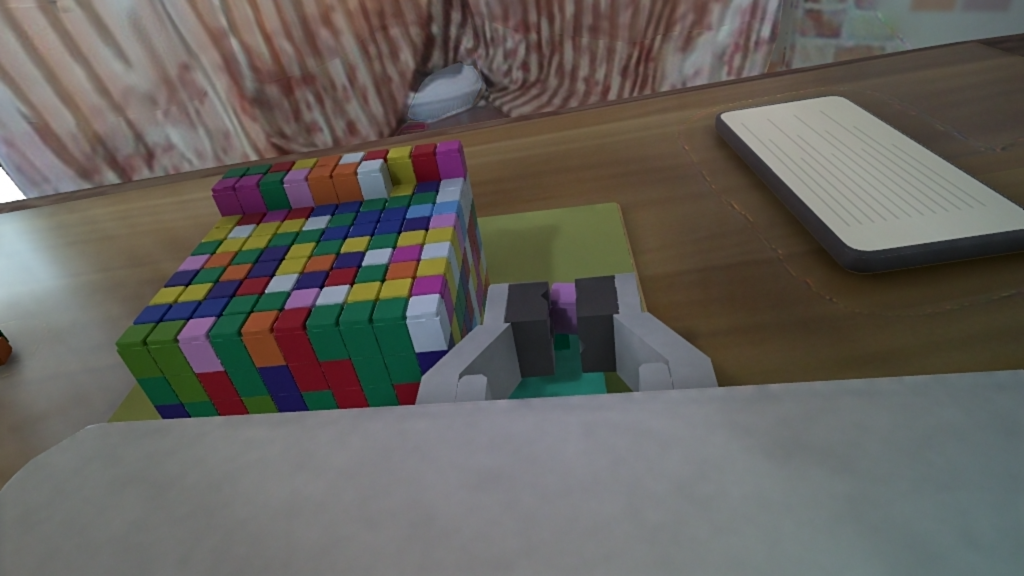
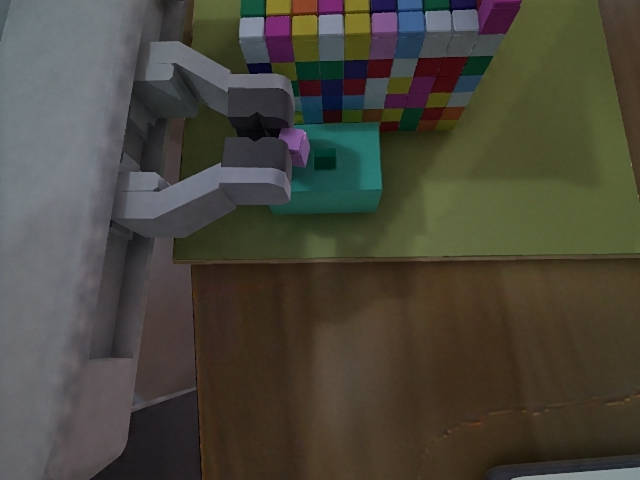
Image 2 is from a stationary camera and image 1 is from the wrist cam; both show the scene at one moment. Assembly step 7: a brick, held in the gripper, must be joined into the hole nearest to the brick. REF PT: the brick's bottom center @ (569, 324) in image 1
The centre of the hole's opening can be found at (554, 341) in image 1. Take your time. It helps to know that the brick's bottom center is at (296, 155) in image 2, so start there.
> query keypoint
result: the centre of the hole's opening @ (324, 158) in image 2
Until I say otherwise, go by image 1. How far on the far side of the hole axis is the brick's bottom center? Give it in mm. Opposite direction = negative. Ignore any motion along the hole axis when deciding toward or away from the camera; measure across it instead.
-9.0
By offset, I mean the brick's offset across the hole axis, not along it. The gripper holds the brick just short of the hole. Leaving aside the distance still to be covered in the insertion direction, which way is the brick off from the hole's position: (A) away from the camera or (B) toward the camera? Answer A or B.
B
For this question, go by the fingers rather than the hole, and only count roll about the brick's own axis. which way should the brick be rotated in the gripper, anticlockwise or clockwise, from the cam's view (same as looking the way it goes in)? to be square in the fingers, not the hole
anticlockwise
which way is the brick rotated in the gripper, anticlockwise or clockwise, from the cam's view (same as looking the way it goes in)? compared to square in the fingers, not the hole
clockwise
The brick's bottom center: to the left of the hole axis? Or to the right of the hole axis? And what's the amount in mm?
4.4 mm right
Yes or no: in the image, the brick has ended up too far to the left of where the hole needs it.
No
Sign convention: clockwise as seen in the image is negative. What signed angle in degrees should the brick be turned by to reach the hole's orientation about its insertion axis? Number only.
12
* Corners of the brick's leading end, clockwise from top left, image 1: (556, 314), (585, 315), (581, 335), (552, 334)
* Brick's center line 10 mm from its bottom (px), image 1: (565, 295)
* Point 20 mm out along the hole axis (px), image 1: (547, 284)
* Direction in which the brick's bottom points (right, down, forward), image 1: [0.15, 0.76, 0.63]
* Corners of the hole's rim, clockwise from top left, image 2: (312, 148), (335, 148), (336, 169), (313, 170)
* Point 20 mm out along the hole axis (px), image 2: (322, 131)
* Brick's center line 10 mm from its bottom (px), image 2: (290, 141)
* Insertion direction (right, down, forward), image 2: [0.04, 0.24, 0.97]
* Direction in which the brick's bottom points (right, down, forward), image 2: [0.12, 0.25, 0.96]
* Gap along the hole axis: 12.8 mm
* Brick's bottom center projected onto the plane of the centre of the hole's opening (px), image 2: (300, 171)
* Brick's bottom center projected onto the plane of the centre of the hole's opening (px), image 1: (573, 360)
